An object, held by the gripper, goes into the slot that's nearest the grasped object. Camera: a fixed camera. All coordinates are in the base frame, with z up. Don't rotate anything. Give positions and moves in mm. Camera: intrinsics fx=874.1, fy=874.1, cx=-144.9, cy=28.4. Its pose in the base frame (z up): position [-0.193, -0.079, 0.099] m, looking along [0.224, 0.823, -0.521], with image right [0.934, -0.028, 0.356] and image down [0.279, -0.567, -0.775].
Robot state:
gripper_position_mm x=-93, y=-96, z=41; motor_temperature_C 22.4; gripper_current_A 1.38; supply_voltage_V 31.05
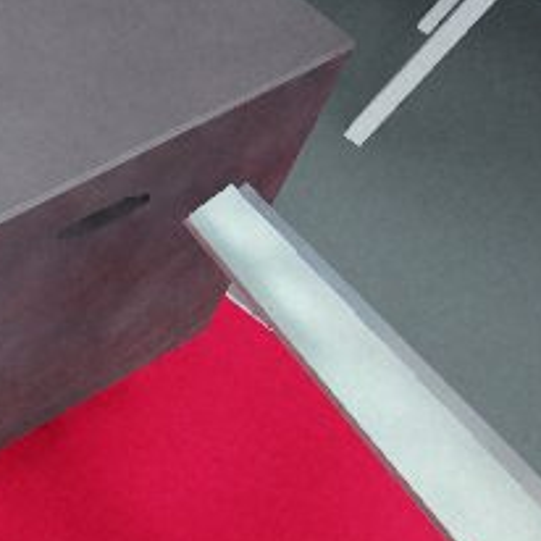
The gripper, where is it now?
x=-93, y=-96, z=41

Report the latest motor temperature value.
22.4 C

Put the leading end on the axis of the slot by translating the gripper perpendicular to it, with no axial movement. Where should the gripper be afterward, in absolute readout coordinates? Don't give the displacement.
x=-93, y=-96, z=32
